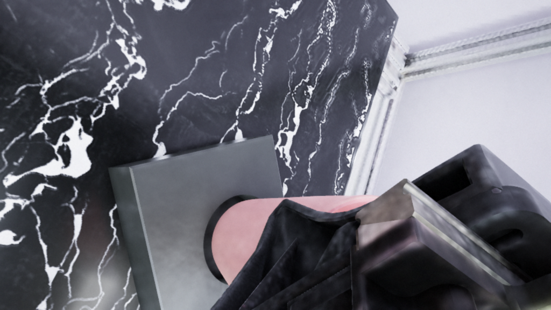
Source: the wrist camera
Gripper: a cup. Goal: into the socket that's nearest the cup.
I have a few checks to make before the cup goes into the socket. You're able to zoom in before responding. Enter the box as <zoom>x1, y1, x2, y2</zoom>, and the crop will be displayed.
<zoom>180, 160, 330, 310</zoom>
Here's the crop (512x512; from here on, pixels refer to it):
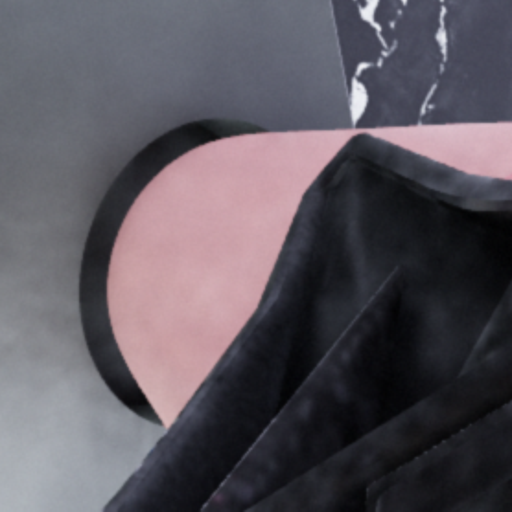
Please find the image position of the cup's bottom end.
(243, 275)
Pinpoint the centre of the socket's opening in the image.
(215, 272)
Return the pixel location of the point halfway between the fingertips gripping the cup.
(422, 158)
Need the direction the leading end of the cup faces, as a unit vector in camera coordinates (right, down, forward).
[-0.43, 0.01, 0.90]
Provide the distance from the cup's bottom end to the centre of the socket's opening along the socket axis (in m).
0.010
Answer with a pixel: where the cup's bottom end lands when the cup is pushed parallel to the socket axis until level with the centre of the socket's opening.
(216, 269)
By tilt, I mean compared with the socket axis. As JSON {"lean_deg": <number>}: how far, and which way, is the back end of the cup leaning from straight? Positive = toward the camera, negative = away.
{"lean_deg": 14}
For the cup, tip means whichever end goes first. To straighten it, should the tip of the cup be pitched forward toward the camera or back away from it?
The tip should be pitched forward toward the camera.
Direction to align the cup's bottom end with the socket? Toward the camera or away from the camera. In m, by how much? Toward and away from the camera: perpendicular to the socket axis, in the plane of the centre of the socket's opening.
0.000 m
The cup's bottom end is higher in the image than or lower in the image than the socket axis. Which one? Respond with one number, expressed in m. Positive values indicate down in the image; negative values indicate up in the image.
-0.001
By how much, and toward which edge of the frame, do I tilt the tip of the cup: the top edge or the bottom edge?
6° toward the bottom edge
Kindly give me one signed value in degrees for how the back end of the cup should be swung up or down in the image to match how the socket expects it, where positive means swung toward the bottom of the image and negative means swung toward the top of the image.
-6°
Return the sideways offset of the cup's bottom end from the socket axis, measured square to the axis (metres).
0.001
